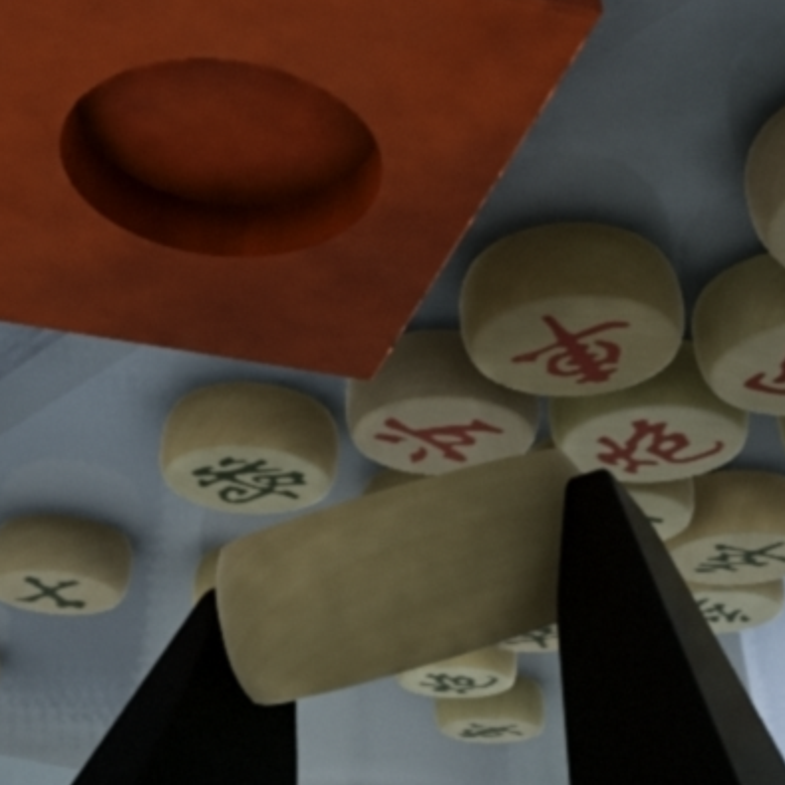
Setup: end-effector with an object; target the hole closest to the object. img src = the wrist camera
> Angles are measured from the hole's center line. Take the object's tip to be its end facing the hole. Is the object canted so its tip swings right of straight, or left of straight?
Left

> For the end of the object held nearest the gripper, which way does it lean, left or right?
right

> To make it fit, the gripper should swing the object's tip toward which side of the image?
Right

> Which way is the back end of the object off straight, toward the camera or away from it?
Away from the camera, by 17°.

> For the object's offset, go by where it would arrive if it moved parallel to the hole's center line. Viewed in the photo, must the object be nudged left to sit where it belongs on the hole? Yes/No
Yes

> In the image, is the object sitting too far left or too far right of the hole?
Right

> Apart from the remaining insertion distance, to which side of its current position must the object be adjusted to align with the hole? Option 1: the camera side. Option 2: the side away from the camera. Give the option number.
1

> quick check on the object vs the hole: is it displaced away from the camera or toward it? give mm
away from the camera, 1.6 mm
